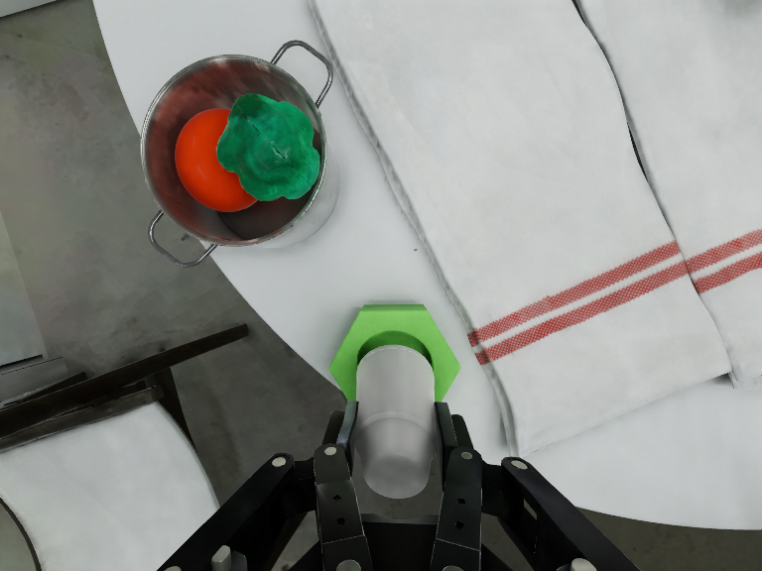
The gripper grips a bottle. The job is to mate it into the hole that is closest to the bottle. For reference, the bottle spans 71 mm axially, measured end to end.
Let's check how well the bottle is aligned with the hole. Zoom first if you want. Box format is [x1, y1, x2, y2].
[260, 290, 490, 520]
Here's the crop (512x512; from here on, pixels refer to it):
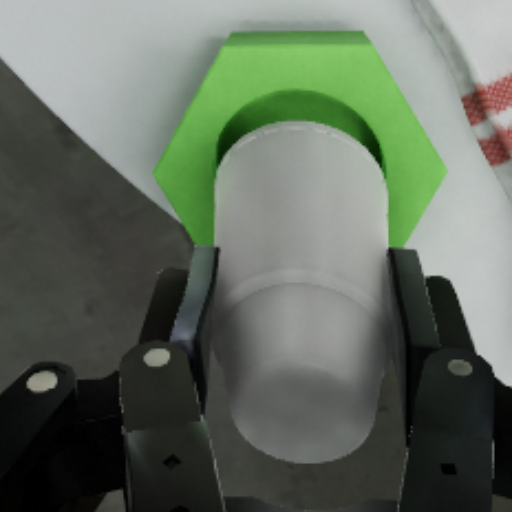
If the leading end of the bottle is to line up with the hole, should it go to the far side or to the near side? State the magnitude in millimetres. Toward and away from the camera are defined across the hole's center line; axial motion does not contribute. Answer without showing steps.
4 mm to the near side
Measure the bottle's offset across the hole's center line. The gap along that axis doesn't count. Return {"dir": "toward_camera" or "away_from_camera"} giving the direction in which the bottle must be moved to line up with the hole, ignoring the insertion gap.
{"dir": "toward_camera"}
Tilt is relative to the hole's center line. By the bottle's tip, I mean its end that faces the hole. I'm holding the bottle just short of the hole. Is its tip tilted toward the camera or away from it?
Toward the camera.
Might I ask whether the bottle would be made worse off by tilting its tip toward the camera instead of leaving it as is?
Yes
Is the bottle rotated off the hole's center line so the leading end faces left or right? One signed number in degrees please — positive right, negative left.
+1
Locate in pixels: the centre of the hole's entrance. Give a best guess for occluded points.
(299, 172)
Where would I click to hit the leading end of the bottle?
(300, 194)
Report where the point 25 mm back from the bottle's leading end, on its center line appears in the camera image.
(301, 253)
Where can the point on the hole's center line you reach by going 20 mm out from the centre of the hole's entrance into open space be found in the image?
(299, 195)
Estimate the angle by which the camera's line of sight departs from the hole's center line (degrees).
16
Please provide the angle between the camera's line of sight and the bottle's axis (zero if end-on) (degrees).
33
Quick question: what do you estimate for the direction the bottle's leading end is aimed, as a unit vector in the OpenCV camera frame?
[0.03, -0.32, 0.95]
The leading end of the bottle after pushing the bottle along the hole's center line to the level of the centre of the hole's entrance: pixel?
(300, 186)
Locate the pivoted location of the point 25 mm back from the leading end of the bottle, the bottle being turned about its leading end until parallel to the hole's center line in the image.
(301, 227)
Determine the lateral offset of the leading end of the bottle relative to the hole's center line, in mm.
4
